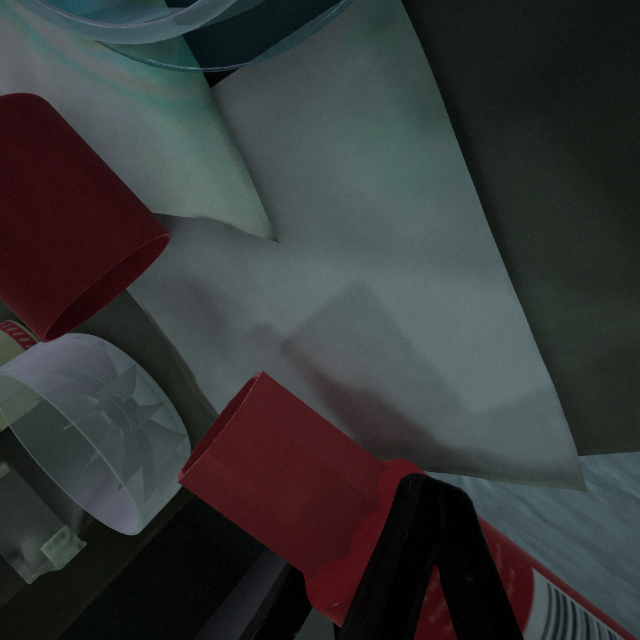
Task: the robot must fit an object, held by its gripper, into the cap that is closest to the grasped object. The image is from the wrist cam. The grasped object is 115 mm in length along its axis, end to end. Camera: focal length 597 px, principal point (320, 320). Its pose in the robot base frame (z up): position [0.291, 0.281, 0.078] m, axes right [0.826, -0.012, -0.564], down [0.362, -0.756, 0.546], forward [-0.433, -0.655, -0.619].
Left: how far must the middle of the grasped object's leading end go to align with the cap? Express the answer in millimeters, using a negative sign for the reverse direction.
-2.9

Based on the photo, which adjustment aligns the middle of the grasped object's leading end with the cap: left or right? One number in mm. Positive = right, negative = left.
+2.9

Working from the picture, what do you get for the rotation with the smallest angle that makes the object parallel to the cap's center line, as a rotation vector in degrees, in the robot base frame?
[-5, -6, -5]

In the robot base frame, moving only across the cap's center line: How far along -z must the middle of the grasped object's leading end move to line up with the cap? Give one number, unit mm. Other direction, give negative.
+5.2

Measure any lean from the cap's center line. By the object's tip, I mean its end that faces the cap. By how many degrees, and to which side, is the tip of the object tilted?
9° to the left

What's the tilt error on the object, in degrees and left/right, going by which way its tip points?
9° left

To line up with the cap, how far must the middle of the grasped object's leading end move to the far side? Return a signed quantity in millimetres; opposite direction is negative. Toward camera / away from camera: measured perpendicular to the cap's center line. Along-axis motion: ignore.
+5.9

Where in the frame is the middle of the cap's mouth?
(109, 287)

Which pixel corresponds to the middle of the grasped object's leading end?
(219, 423)

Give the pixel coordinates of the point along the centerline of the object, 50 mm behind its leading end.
(406, 564)

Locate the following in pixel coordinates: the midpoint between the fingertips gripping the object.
(381, 507)

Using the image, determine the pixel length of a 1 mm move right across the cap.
5.0

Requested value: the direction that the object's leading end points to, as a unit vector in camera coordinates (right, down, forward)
[-0.78, -0.62, -0.12]

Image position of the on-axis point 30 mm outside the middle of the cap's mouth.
(209, 392)

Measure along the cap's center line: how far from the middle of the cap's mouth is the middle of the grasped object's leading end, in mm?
35.6 mm

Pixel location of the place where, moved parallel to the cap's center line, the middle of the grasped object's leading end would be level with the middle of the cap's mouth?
(95, 293)

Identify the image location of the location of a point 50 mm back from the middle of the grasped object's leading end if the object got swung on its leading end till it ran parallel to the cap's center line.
(380, 593)

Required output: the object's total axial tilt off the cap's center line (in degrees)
9 deg

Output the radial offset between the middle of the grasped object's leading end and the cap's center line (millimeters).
6.6 mm
